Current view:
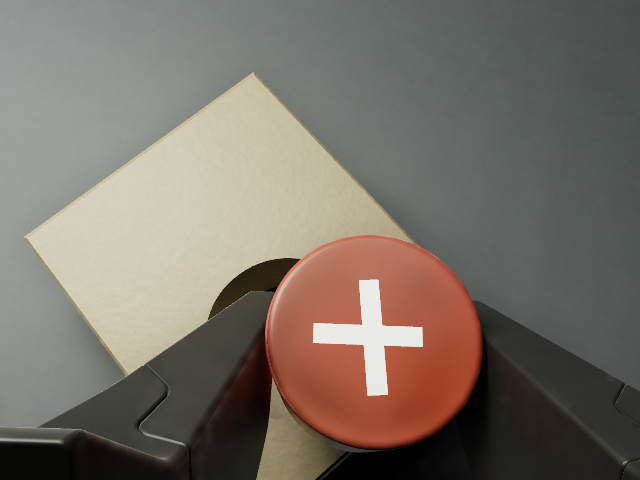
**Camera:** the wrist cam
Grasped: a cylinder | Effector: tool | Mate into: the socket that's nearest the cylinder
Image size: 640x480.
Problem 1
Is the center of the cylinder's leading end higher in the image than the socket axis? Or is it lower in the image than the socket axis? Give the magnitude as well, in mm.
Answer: Lower, 7.1 mm
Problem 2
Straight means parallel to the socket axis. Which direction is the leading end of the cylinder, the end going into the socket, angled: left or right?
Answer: left
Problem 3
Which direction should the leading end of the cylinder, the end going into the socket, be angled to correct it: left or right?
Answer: right
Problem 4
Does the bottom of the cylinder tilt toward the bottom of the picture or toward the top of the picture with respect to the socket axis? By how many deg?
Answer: Up, 1 deg
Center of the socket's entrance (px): [287, 335]
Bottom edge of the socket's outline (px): [286, 420]
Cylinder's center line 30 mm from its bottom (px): [377, 335]
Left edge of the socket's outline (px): [205, 336]
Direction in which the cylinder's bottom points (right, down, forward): [-0.04, 0.32, 0.95]
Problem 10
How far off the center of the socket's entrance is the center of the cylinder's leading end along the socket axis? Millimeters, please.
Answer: Hard to tell when looking along the axis: probably 0 to 14 mm. A look from the side would help.
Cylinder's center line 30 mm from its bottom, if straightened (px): [364, 332]
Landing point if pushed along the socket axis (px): [355, 373]
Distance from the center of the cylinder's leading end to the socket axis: 14.5 mm
